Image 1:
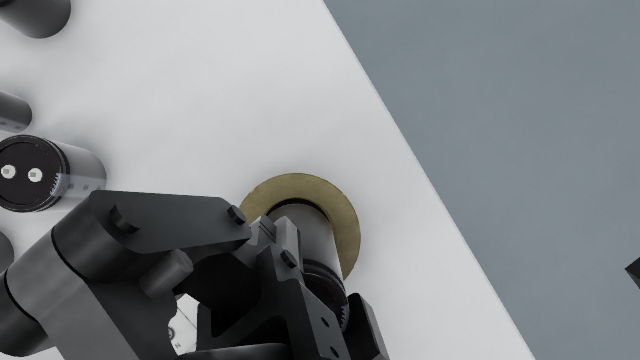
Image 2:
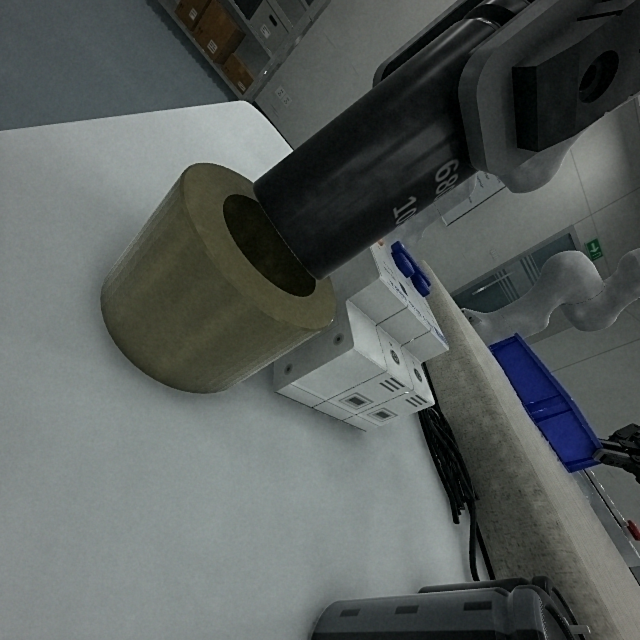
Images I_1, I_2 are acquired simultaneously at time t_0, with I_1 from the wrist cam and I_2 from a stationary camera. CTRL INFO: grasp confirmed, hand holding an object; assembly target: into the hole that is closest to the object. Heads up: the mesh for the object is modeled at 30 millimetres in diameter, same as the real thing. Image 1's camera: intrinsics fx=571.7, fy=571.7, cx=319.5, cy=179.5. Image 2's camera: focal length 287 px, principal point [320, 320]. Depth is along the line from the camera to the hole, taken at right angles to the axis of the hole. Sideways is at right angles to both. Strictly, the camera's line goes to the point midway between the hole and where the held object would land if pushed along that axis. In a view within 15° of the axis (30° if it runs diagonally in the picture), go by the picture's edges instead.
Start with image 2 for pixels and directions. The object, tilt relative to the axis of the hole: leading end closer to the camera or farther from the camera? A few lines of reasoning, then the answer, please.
If it were straight, the object would be seen about 68° from end-on
It's seen about 85° from end-on
Its rear end leans 85 - 68 = 17° farther from the camera, so its leading end points closer to the camera
So: Closer
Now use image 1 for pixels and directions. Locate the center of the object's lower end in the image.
[295, 238]
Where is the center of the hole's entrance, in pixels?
[296, 237]
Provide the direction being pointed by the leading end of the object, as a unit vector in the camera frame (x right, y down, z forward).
[-0.06, -0.26, 0.96]
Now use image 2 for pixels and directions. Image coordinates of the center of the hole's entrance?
[275, 245]
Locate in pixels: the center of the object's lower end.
[286, 236]
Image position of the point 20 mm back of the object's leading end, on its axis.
[348, 190]
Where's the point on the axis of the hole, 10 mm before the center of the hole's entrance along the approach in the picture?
[301, 222]
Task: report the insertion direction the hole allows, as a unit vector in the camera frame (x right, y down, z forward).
[-0.75, 0.49, 0.44]
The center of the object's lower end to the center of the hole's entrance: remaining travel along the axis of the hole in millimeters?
4.3 mm
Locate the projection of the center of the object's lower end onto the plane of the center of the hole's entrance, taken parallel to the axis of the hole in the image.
[275, 246]
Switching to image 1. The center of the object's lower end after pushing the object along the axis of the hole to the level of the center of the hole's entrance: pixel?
[295, 237]
